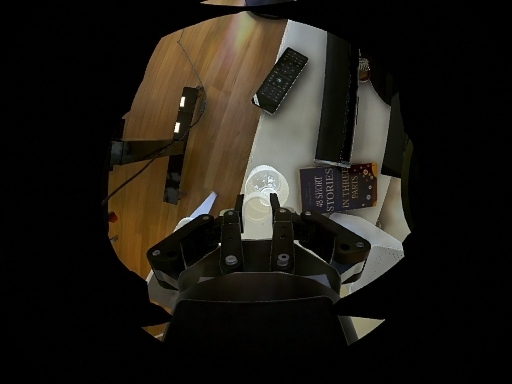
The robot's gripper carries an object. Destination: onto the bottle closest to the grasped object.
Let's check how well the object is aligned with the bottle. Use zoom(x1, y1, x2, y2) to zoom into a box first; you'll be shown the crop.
zoom(210, 150, 310, 250)
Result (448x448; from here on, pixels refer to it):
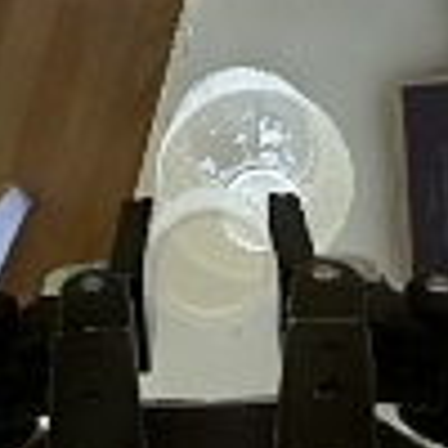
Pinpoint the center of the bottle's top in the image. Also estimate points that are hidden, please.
[263, 213]
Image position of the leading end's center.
[211, 249]
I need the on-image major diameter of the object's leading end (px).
130 px
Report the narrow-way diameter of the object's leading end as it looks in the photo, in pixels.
122 px
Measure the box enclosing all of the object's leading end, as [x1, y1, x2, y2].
[146, 186, 276, 309]
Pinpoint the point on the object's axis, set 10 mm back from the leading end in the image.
[211, 265]
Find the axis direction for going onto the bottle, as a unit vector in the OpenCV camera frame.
[0.01, -0.19, 0.98]
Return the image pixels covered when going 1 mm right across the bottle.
3.7
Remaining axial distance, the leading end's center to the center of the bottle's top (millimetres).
Unclear when looking along the axis: about 36 to 61 mm. A side view would help.
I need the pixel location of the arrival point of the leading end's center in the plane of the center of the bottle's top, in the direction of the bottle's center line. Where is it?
[211, 202]
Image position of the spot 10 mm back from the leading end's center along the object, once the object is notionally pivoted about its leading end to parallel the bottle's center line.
[211, 262]
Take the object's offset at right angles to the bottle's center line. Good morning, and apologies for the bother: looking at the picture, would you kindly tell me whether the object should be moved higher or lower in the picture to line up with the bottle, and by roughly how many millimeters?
Lower, by 3.0 mm
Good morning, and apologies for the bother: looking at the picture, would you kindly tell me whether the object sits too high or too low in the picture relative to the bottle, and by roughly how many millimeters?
Too high, by 3.0 mm
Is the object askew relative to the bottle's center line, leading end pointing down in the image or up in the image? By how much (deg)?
Up, 4°
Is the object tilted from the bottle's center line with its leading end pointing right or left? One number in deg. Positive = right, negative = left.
0
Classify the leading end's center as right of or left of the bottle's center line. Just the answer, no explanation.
Left
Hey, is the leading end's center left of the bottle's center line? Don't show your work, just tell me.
Yes
